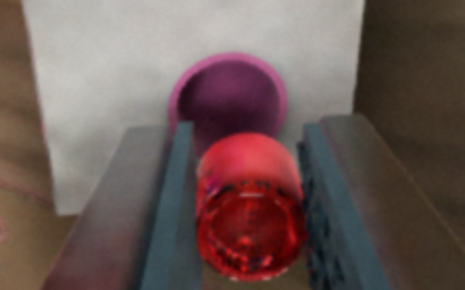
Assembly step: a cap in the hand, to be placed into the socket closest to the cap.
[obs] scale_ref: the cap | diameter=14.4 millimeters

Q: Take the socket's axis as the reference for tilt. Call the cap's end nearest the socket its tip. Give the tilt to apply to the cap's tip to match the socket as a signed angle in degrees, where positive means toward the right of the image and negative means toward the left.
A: -6°
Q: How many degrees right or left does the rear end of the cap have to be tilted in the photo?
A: 6° right.
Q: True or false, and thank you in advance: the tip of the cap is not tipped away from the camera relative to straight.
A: False
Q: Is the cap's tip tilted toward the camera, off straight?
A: No.
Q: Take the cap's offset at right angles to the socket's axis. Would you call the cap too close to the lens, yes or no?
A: No
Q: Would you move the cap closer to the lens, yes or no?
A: Yes
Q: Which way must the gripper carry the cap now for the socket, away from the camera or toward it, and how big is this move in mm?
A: Toward the camera, 4.0 mm.
